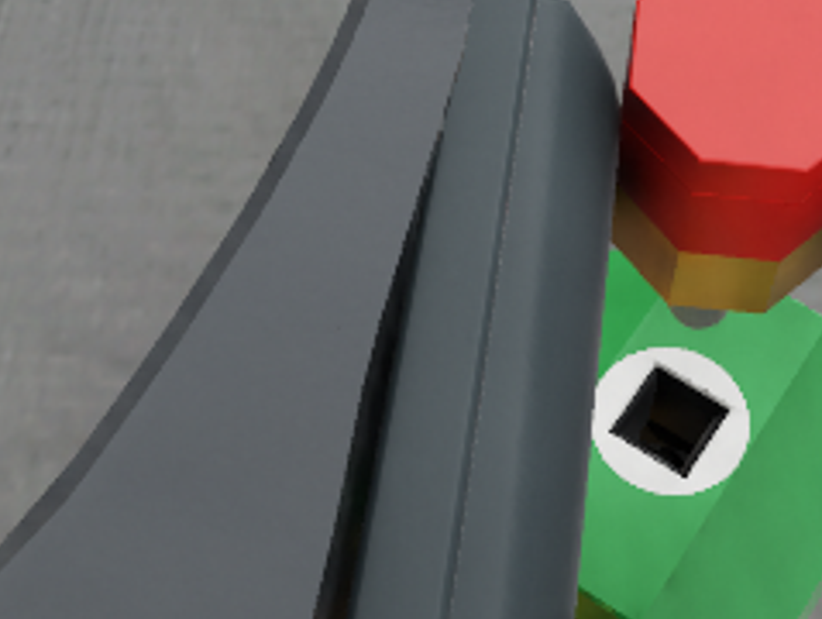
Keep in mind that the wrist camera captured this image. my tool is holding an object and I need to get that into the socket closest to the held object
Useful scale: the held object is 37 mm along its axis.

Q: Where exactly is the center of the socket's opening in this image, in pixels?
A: (670, 419)
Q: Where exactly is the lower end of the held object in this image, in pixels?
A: (696, 309)
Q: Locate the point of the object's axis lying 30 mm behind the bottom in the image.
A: (744, 111)
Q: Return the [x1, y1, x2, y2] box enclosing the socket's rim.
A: [614, 367, 726, 472]
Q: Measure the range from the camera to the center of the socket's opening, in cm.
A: 16.2 cm
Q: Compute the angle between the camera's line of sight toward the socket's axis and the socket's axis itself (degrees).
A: 30°
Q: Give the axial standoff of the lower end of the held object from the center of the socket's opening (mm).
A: 11.9 mm
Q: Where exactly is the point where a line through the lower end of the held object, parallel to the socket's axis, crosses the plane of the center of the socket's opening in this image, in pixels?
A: (676, 387)
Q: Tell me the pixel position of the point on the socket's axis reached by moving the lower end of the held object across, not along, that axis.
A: (689, 341)
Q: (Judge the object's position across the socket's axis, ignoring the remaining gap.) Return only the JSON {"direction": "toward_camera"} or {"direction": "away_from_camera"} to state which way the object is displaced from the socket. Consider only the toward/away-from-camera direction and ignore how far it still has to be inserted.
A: {"direction": "away_from_camera"}
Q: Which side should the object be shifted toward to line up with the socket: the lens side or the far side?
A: the lens side
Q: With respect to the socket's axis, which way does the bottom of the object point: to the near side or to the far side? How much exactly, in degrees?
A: far side, 7°
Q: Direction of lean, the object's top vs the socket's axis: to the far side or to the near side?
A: near side
